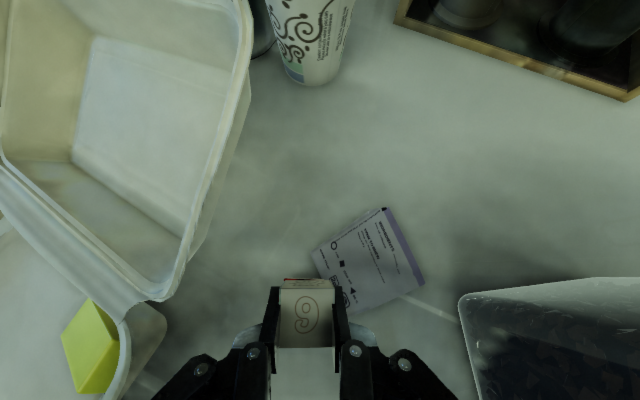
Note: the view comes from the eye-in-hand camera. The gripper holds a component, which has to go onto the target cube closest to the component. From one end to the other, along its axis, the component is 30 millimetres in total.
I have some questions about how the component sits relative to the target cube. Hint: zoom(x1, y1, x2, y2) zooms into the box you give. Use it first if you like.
zoom(260, 260, 360, 360)
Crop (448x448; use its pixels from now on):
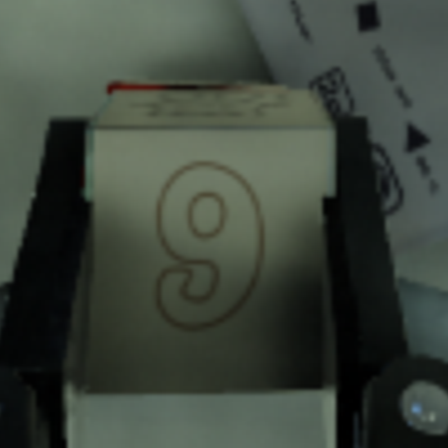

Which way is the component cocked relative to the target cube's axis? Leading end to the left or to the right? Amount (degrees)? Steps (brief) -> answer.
Leading end at [212, 196]
30 mm back along its center line: [209, 257]
If it were straight, that would be at [203, 228]
The difference has a component of 6.2 px to the right
At about 8.49 px/mm, that's 6.2 / 8.49 = 0.7 mm
Its back end leans asin(0.7 / 30) = 1° that way, so its leading end points to the left
Answer: Left, 1°

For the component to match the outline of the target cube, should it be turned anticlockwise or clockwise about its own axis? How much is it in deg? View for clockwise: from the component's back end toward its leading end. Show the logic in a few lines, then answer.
Across its leading end, its midline runs from [108, 197] to [315, 195]
Matched to the target cube, that would run from [109, 193] to [315, 199]
So it's rolled about 2° anticlockwise
Answer: Clockwise, 2°

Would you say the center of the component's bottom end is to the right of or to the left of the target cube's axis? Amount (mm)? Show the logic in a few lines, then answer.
Leading end at [212, 196], target cube at [195, 188]
Gap along the axis ≈ 6.8 mm
Pushed straight on, it lands at [214, 190]
Its miss has a component of 19.1 px to the right
Scale that way ≈ 6.62 px/mm
Offset = 19.1 / 6.62 = 2.9 mm
Answer: Right, 2.9 mm

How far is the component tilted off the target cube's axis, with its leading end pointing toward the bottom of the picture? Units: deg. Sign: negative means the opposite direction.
-6

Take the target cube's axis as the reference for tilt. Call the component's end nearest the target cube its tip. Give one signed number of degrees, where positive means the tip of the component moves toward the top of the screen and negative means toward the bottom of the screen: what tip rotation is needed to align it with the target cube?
-6
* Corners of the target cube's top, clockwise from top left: [105, 81], [294, 87], [288, 301], [90, 294]
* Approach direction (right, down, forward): [-0.02, 0.29, 0.96]
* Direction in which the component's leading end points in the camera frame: [-0.04, 0.19, 0.98]
